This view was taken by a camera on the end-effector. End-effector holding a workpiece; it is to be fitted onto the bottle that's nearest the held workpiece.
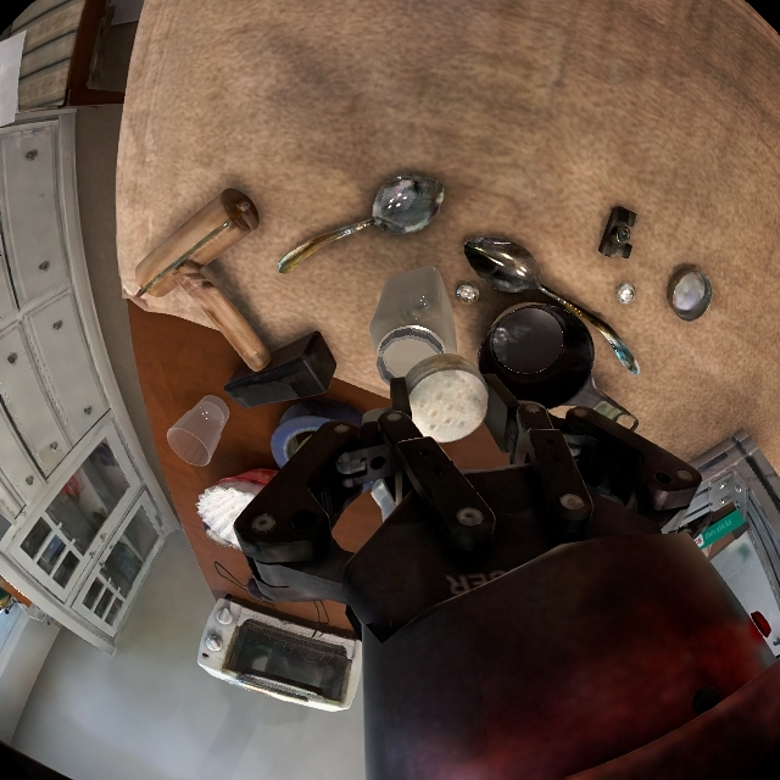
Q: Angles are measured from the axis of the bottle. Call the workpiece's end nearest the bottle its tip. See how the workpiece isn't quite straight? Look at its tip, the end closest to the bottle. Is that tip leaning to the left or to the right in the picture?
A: Left
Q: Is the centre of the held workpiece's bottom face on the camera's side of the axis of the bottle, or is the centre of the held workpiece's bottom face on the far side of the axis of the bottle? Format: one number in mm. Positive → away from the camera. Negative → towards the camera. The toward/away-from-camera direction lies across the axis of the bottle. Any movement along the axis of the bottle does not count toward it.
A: 3.9
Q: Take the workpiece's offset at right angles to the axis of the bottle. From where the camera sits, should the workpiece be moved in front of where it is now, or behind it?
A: in front
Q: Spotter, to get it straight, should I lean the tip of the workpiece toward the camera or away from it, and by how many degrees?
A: Toward the camera, 5°
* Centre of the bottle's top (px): (410, 366)
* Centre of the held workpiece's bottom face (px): (441, 390)
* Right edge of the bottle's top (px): (444, 368)
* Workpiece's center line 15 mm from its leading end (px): (447, 407)
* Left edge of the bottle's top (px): (376, 363)
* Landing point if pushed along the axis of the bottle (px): (441, 374)
